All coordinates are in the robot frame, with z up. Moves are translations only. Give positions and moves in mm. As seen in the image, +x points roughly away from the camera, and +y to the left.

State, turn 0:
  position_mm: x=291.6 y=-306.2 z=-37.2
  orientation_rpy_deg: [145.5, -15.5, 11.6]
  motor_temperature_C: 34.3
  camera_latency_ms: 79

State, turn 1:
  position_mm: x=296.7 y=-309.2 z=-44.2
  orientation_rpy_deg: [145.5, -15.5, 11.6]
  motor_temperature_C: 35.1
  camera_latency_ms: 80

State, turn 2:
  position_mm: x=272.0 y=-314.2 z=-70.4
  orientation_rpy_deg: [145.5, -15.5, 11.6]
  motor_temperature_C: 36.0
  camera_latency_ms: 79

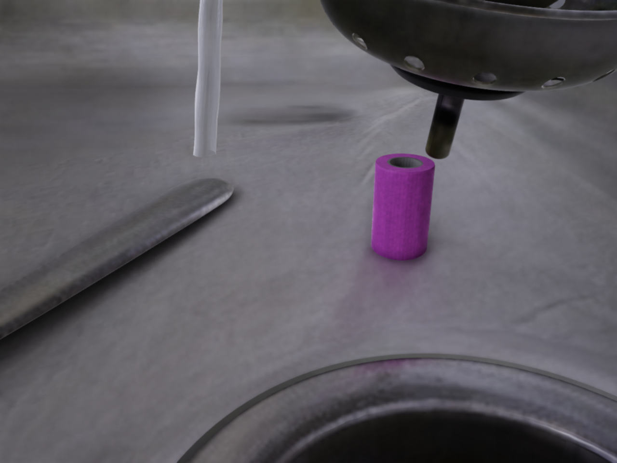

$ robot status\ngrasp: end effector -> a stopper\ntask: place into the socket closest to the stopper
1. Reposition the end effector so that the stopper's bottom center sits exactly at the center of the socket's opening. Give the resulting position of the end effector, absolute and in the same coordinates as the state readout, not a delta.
x=276.9 y=-306.2 z=-74.5
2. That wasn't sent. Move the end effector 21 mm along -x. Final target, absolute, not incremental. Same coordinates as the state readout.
x=251.0 y=-314.2 z=-70.4
